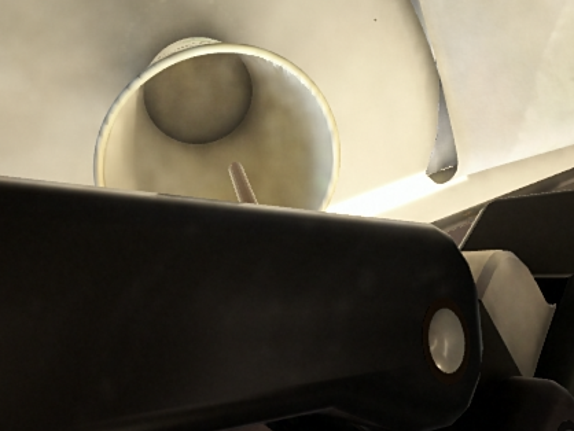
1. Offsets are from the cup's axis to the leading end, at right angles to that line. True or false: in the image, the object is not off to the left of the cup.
True
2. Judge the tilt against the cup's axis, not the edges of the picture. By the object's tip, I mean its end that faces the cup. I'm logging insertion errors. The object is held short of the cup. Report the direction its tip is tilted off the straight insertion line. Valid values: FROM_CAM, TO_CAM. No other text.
FROM_CAM
